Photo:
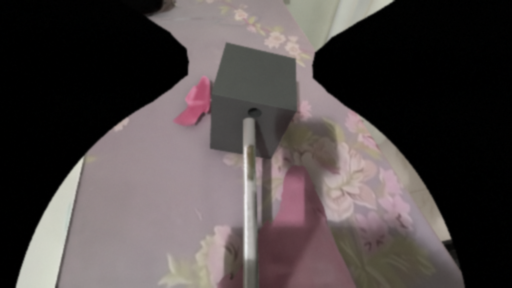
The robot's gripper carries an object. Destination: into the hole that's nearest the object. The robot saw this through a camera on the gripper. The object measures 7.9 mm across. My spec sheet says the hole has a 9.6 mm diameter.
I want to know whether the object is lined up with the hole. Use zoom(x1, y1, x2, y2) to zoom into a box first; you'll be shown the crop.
zoom(180, 80, 280, 180)
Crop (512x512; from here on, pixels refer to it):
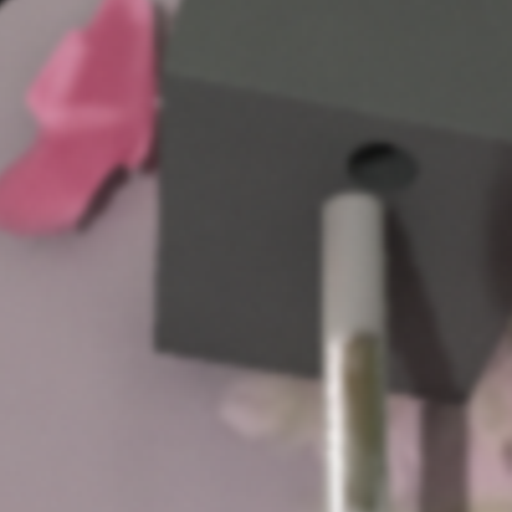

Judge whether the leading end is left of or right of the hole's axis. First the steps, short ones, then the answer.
Leading end at [353, 206], hole at [382, 168]
Gap along the axis ≈ 5.5 mm
Pushed straight in, it lands at [358, 175]
Its miss has a component of 23.7 px left
Scale that way ≈ 7.36 px/mm
Offset = 23.7 / 7.36 = 3.2 mm
Answer: Left

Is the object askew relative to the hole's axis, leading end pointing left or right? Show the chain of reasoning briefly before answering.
Leading end at [353, 206]
30 mm back along its center line: [356, 421]
If it were straight, that would be at [327, 400]
The difference has a component of 31.6 px right
At about 8.26 px/mm, that's 31.6 / 8.26 = 3.8 mm
Its tail end leans asin(3.8 / 30) = 7° that way, so its leading end points left
Answer: Left

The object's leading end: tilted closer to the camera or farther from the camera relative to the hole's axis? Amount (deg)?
Closer, 11 degrees

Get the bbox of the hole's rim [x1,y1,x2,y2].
[347, 143, 418, 191]

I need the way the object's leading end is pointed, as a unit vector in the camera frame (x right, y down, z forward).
[-0.02, -0.93, 0.38]

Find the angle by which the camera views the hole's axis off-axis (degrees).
48 degrees
